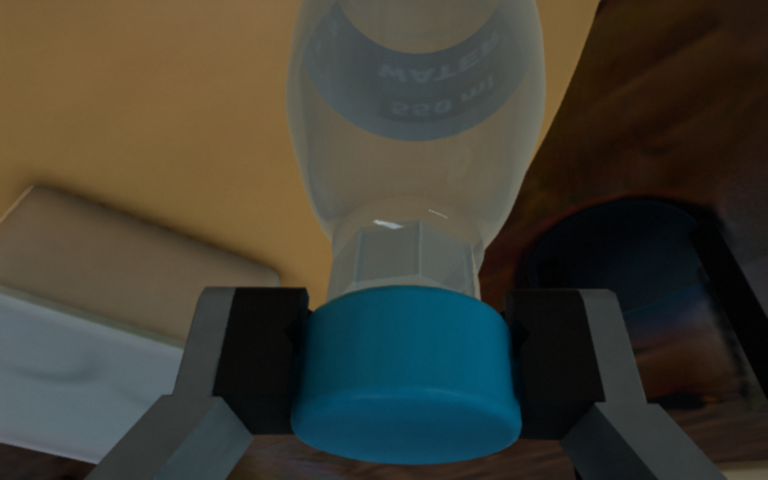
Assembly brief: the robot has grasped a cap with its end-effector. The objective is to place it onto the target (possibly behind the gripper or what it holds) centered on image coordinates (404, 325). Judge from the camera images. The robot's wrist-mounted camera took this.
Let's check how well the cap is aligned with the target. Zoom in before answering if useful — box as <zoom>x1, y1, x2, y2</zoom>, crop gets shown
<zoom>240, 160, 560, 480</zoom>
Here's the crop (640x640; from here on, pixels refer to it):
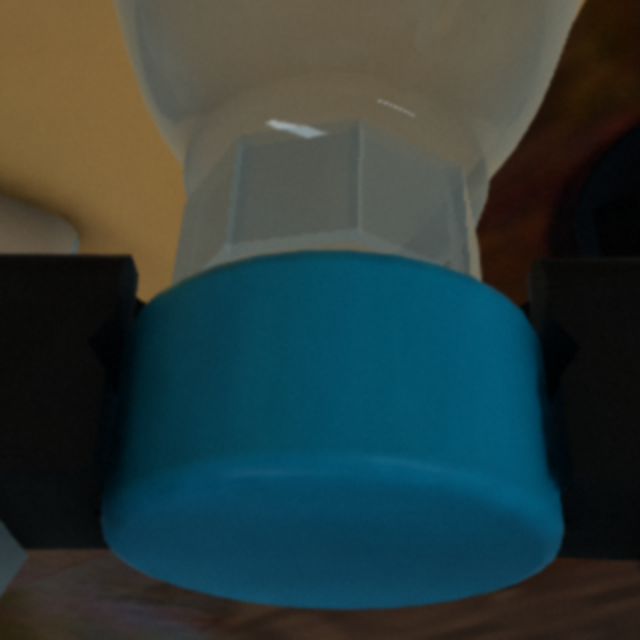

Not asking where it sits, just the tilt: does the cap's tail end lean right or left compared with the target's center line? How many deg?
right, 1 degree

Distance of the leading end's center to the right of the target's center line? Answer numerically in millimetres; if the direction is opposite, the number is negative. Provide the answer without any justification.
0

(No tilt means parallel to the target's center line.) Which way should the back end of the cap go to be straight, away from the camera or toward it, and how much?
Toward the camera, 7 degrees.

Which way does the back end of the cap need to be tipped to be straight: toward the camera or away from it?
The back end needs to be tipped toward the camera.

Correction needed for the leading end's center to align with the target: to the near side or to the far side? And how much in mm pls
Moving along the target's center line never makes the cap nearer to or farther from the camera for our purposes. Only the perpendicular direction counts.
far side, 2 mm

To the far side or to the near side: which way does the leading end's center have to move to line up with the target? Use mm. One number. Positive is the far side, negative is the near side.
2
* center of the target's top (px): [328, 331]
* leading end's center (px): [331, 351]
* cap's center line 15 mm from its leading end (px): [329, 555]
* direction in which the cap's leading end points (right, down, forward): [0.03, -0.80, 0.60]
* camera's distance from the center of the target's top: 8.4 cm
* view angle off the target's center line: 55 degrees
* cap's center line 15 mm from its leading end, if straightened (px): [324, 545]
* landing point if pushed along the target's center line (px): [332, 314]
